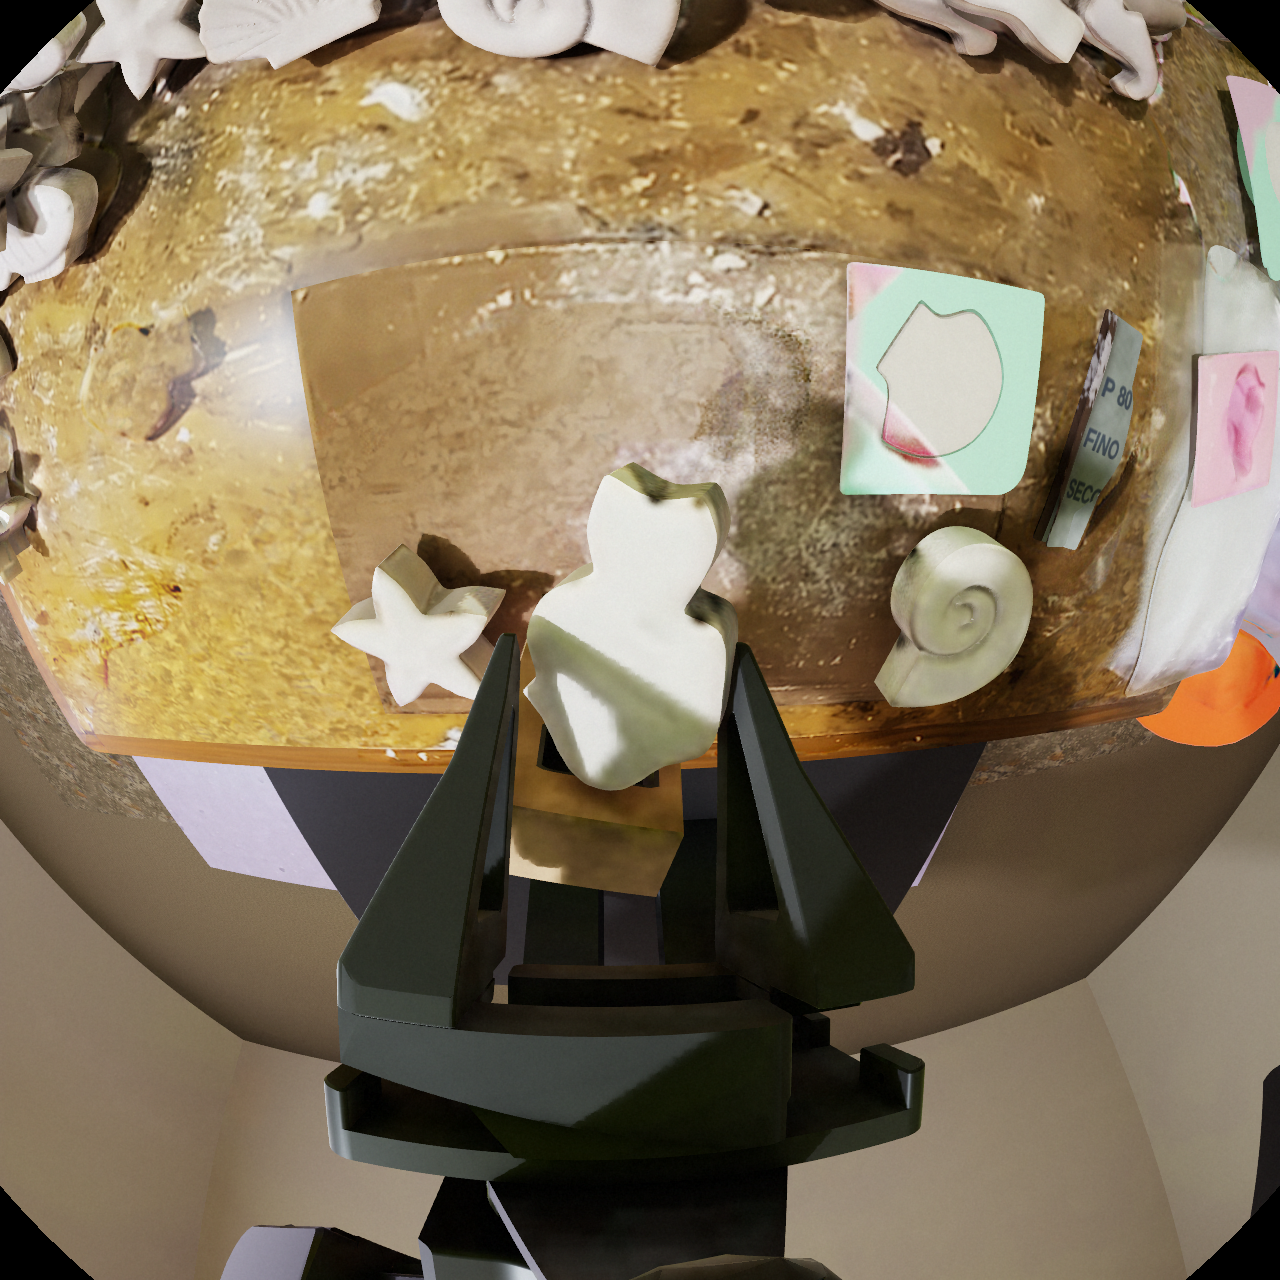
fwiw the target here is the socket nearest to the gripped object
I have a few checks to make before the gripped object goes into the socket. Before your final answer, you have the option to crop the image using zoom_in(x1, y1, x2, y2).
zoom_in(240, 440, 790, 990)
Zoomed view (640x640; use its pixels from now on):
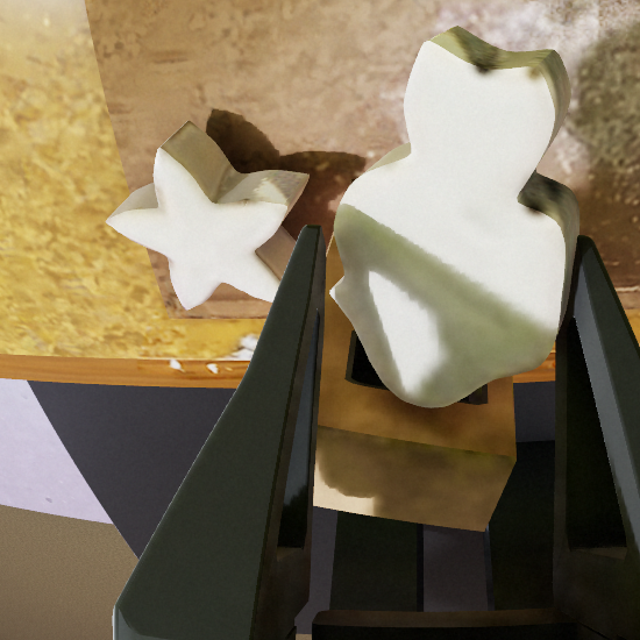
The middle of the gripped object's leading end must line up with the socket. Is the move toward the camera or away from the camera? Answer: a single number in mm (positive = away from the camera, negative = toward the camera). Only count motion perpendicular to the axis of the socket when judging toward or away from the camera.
9.6
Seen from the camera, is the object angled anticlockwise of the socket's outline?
No
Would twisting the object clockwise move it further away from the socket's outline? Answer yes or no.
Yes
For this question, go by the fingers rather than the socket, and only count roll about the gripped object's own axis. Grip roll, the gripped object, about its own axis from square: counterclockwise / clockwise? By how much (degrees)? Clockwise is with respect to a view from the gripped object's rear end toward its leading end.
clockwise, 26°
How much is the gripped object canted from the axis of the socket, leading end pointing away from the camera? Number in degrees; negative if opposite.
1
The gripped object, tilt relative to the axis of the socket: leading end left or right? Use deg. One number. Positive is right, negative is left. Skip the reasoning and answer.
-1
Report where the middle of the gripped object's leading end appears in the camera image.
(417, 383)
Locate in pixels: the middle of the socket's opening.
(417, 367)
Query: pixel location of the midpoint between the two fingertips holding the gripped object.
(447, 241)
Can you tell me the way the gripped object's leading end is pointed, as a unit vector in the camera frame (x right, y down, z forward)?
[-0.22, 0.81, 0.55]
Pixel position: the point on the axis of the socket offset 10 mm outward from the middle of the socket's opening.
(424, 337)
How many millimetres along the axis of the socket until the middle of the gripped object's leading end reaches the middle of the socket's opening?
4.0 mm
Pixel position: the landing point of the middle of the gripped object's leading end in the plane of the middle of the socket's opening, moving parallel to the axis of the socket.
(414, 395)
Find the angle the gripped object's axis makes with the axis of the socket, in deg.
2°
